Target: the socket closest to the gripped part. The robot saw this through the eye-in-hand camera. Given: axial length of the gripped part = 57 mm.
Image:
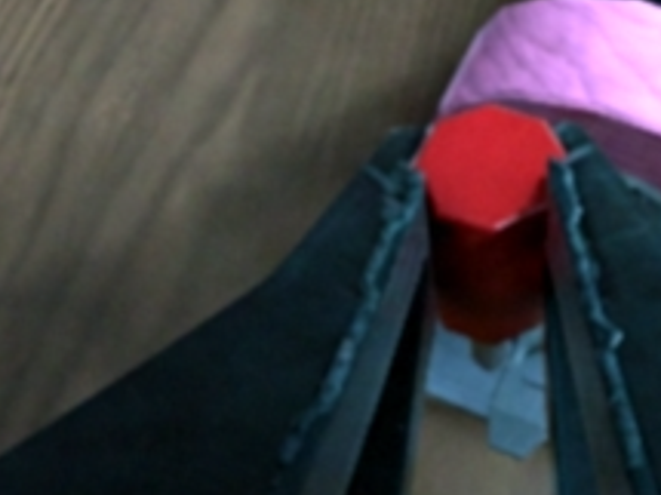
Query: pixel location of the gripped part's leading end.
(489, 365)

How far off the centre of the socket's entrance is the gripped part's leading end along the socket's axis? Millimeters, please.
Hard to tell when looking along the axis: roughly 4 to 19 mm. A side view would help.

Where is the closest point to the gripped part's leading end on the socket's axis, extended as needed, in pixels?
(546, 354)

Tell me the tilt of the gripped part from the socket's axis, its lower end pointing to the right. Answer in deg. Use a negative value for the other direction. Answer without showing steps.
-1

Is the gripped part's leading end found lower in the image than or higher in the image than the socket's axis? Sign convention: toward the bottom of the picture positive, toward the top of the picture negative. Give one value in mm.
2

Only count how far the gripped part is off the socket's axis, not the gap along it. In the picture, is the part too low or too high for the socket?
It's too low in the picture.

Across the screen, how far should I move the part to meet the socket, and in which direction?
9 mm to the right

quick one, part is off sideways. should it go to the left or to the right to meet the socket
to the right

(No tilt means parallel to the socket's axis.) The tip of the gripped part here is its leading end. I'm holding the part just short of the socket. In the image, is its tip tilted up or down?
Down

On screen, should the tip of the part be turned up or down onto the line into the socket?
up

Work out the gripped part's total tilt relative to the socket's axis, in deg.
11°
